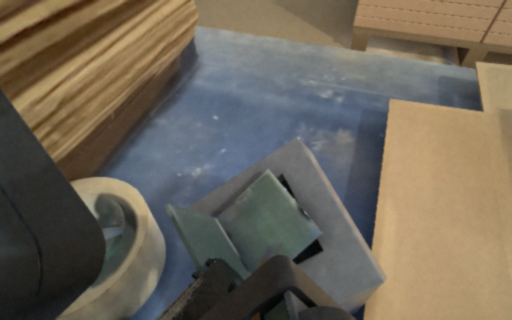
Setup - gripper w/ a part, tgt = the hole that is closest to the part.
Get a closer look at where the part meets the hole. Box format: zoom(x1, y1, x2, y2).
zoom(150, 80, 390, 320)
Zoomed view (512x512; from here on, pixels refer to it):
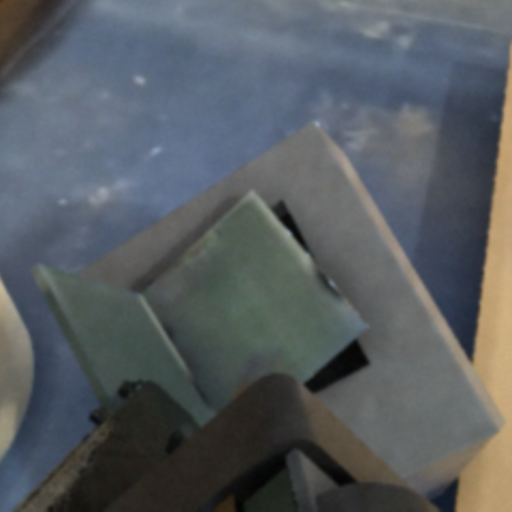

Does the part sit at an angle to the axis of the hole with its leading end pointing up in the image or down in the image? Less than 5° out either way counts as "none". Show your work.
Leading end at (244, 312)
30 mm back along its center line: (185, 293)
If it were straight, that would be at (187, 300)
The difference has a component of 7.1 px up in the image
At about 4.9 px/mm, that's 7.1 / 4.9 = 1.4 mm
Its rear end leans asin(1.4 / 30) = 3° that way, so its leading end points down in the image
Answer: none

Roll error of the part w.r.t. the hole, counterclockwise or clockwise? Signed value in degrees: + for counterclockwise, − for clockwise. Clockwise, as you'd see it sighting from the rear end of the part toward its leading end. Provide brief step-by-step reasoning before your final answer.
Across its leading end, its midline runs from (181, 368) to (308, 254)
Matched to the hole, that would run from (174, 353) to (318, 269)
So it's rolled about 12° counterclockwise
Answer: 12

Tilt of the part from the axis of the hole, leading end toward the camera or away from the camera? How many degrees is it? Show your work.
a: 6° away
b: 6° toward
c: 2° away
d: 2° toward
If it were straight, the part would be seen about 23° from end-on
It's seen about 25° from end-on
Its rear end leans 25 - 23 = 2° away from the camera, so its leading end points toward the camera
Answer: d

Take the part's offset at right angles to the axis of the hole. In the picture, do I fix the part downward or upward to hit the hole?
Fix it downward in the picture.

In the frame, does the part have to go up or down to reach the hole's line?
It has to go down in the frame.
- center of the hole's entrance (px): (249, 319)
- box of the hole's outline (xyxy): [149, 199, 370, 446]
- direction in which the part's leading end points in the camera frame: [0.43, 0.32, 0.84]
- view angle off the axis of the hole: 23°
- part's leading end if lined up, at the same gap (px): (242, 318)
